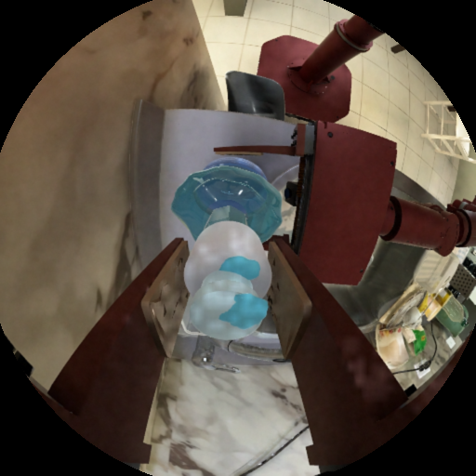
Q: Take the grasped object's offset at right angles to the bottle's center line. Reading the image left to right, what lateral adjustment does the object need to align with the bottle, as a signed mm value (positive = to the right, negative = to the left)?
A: -2.4 mm

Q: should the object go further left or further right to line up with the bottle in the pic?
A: further left

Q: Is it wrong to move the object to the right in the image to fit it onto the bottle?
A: Yes

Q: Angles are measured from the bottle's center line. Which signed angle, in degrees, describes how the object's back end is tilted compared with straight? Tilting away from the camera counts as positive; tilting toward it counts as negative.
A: -7°

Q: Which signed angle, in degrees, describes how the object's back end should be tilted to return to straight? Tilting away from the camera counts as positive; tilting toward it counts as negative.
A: +7°
